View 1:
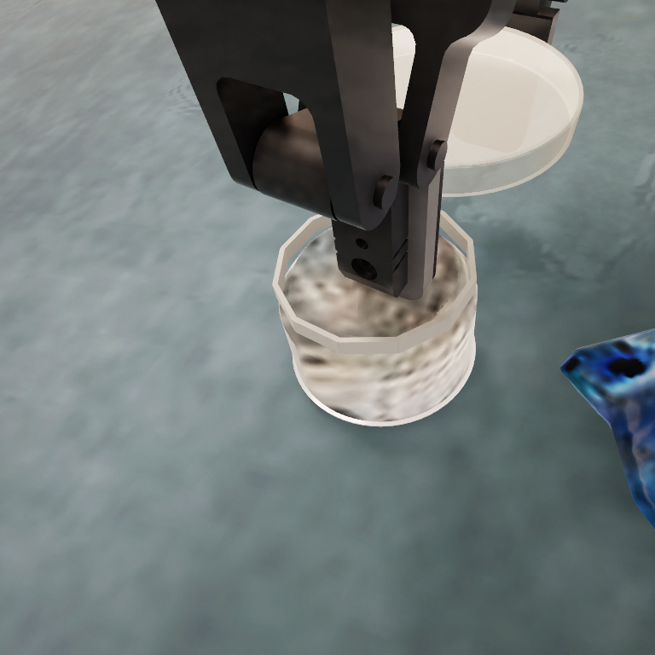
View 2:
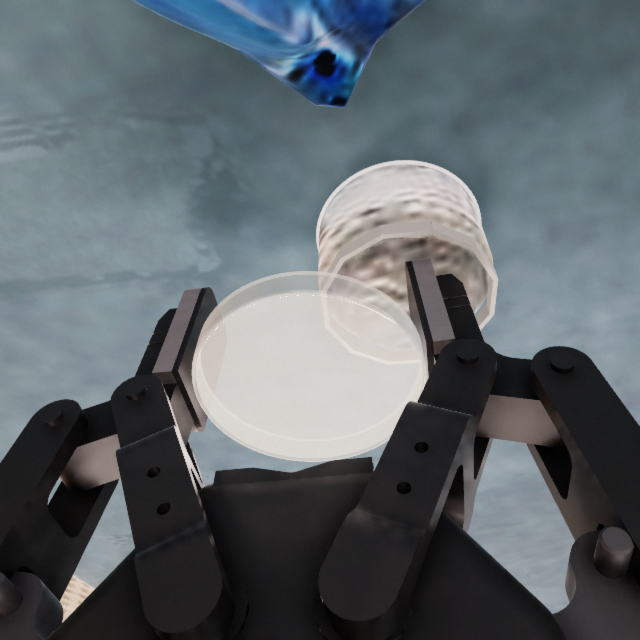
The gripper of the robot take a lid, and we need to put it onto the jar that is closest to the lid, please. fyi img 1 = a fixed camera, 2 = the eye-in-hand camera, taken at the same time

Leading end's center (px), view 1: (443,113)
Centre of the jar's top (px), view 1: (372,262)
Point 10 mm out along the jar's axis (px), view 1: (369,233)
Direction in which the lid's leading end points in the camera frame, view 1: [0.07, 0.58, 0.81]
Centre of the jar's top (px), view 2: (408,303)
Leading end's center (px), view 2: (309,366)
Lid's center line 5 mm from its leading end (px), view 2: (309,379)
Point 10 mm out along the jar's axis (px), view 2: (412,327)
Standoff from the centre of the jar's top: 26.6 mm
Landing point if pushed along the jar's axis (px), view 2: (311,299)
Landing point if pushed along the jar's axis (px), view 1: (441,202)

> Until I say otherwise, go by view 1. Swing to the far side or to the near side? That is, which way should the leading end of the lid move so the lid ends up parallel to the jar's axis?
Near side

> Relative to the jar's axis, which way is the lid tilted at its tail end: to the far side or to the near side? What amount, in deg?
3° to the near side

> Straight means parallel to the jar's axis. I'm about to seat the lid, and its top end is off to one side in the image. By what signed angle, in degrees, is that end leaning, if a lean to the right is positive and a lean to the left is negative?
4°

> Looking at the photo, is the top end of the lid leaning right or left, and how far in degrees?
Right, 4°

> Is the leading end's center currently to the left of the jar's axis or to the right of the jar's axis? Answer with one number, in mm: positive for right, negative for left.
18.7

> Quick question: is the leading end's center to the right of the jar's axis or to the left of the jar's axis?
Right

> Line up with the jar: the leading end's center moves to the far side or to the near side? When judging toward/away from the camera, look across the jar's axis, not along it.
Near side

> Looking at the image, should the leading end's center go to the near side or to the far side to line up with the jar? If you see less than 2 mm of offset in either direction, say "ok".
Near side

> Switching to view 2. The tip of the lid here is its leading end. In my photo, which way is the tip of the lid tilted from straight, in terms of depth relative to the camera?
Away from the camera
